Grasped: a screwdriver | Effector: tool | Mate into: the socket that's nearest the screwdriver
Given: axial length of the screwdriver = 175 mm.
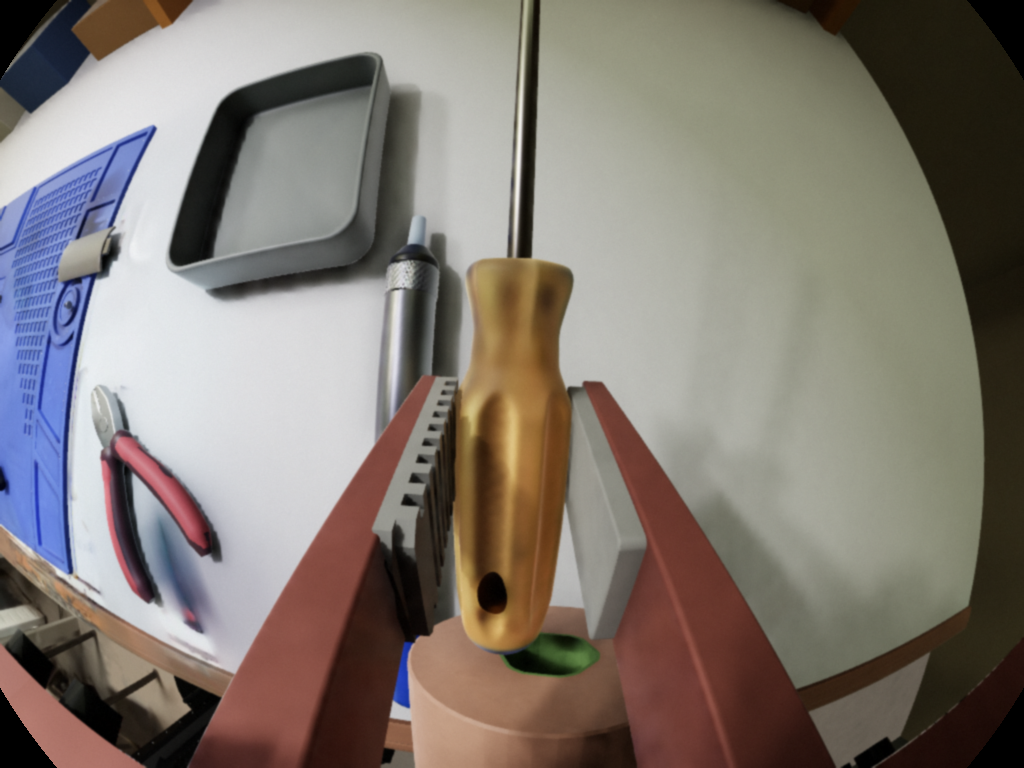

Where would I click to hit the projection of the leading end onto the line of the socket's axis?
[549, 633]
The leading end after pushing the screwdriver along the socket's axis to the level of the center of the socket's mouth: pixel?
[501, 658]
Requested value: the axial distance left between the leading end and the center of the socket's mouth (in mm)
5 mm
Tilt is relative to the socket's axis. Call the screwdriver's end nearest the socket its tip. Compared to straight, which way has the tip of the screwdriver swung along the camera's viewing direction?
Away from the camera
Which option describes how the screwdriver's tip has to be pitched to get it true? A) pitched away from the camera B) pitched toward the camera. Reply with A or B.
B
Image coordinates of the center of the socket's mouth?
[548, 652]
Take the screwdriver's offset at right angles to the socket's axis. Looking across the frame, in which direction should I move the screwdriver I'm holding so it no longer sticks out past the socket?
To the right.
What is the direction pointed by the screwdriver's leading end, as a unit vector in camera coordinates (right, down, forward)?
[-0.05, 0.99, 0.13]
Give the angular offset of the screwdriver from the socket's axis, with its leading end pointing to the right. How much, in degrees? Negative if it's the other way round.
-2
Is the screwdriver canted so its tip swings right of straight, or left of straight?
Left
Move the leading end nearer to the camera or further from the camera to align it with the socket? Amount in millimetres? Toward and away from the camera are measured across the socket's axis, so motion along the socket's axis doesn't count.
Further, 4 mm
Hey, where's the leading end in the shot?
[501, 638]
